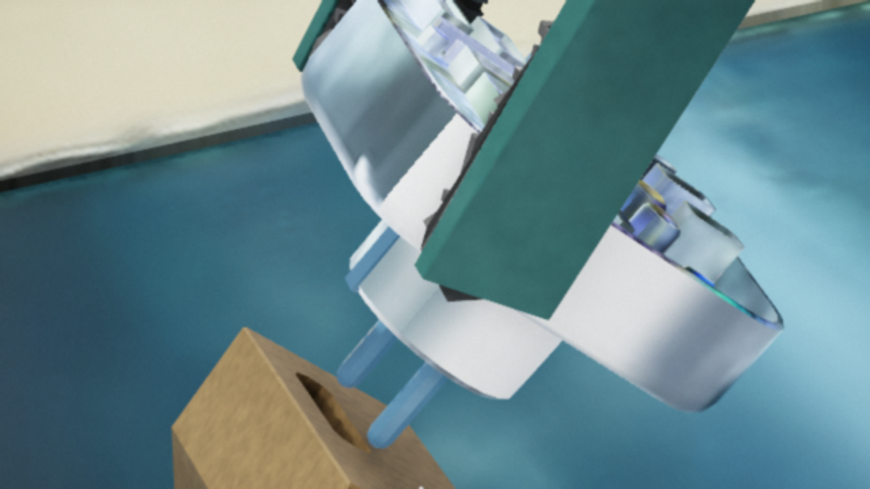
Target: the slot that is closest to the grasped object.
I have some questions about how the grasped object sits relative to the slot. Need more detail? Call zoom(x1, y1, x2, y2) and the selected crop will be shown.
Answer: zoom(220, 199, 510, 489)
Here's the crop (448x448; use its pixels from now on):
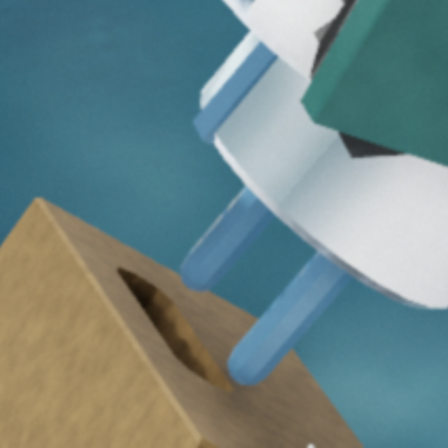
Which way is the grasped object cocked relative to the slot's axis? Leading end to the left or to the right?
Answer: left
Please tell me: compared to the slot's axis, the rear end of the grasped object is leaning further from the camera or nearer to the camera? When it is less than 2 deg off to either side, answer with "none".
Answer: nearer
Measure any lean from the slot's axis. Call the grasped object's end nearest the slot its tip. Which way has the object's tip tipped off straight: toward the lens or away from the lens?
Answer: Away from the lens, by 4°.
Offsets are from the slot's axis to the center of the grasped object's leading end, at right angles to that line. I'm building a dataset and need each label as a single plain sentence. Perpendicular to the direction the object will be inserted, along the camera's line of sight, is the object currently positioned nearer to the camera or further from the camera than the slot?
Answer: It is positioned nearer to the camera.
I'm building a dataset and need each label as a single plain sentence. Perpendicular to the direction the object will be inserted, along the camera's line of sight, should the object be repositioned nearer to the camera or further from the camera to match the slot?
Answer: It should be repositioned further from the camera.
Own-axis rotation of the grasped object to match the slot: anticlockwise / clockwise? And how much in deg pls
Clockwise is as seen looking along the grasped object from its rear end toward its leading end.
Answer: 2 deg clockwise
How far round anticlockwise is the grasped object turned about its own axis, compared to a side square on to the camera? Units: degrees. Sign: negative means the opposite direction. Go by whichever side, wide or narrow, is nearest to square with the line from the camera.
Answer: 34
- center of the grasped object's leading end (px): (212, 331)
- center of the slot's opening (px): (174, 328)
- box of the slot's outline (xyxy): [116, 267, 233, 391]
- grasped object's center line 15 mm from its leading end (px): (298, 230)
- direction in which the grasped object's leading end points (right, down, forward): [-0.63, 0.74, 0.22]
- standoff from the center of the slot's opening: 4 mm
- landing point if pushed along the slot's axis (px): (191, 359)
